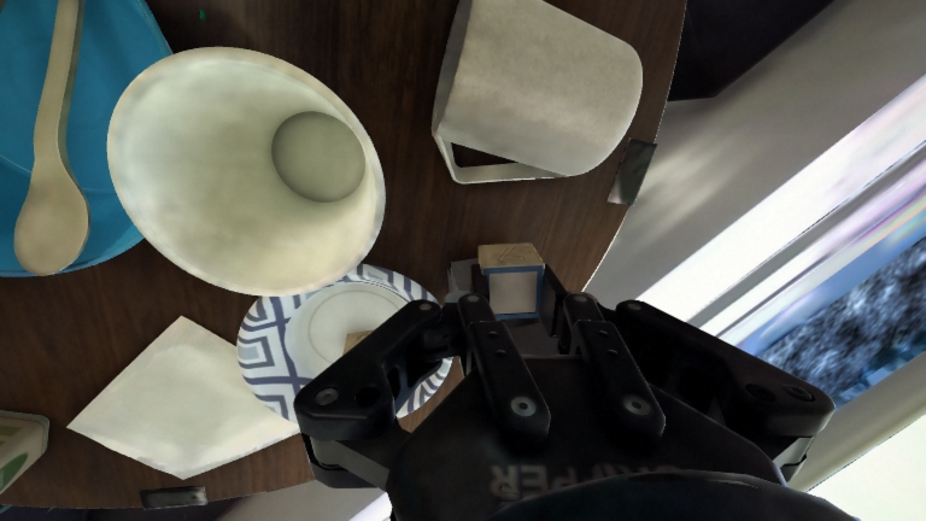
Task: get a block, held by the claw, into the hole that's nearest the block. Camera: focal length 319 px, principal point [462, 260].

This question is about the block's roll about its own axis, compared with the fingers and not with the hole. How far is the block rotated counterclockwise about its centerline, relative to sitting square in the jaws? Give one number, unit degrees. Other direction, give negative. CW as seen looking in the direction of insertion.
1
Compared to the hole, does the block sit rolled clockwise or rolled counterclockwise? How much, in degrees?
9° clockwise
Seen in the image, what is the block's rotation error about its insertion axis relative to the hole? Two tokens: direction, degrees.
clockwise 9
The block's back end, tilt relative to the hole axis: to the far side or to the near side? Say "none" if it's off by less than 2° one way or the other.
far side
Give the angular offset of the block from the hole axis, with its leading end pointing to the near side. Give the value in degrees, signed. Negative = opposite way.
16
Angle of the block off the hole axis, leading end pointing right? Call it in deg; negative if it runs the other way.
2
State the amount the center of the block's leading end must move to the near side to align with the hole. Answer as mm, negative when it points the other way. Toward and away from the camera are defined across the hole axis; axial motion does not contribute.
-18.8
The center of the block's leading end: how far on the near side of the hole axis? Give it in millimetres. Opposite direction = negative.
18.8
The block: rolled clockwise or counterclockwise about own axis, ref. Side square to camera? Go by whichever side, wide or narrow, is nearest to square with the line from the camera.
counterclockwise
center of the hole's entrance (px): [507, 307]
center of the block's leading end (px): [508, 304]
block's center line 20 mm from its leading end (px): [509, 271]
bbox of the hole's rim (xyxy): [476, 285, 541, 332]
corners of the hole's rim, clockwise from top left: [476, 294], [523, 285], [541, 322], [489, 332]
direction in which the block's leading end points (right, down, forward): [0.04, 0.92, 0.40]
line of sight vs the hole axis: 43°
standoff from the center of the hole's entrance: 22.9 mm
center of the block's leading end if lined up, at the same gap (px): [508, 281]
